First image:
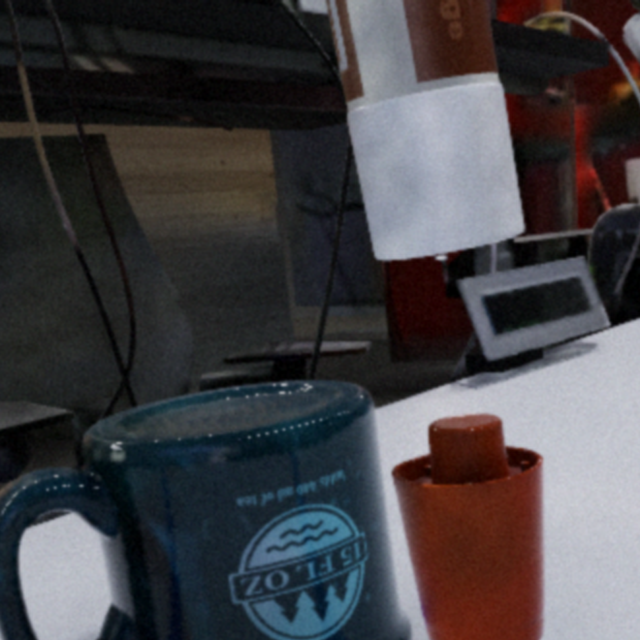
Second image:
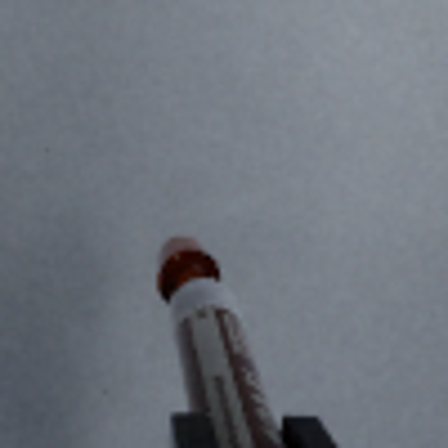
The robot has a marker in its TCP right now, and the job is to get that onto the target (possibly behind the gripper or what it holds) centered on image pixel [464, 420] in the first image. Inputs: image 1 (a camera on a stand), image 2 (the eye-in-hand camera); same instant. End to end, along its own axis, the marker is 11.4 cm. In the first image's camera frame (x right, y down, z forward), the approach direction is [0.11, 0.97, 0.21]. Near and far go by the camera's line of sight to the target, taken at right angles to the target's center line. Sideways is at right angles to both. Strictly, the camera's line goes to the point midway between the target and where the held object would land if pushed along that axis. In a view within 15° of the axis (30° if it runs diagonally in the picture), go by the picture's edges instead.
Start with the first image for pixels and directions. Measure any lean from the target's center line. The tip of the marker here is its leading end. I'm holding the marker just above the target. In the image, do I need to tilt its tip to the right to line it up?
No
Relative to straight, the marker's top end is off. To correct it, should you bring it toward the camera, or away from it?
away
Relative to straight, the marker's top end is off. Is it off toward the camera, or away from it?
toward
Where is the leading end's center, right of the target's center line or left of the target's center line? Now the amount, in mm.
Right, 0.4 mm
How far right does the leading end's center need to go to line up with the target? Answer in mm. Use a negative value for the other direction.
-0.4
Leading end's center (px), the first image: [449, 245]
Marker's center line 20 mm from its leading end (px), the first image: [418, 65]
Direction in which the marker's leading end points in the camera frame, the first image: [0.18, 0.95, 0.26]
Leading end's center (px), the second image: [202, 308]
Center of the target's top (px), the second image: [191, 285]
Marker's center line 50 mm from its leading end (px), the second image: [227, 405]
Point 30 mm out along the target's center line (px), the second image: [205, 321]
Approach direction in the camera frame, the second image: [-0.04, -0.40, 0.92]
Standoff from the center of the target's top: 21.0 mm
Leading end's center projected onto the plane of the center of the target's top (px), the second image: [192, 284]
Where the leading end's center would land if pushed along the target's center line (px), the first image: [467, 420]
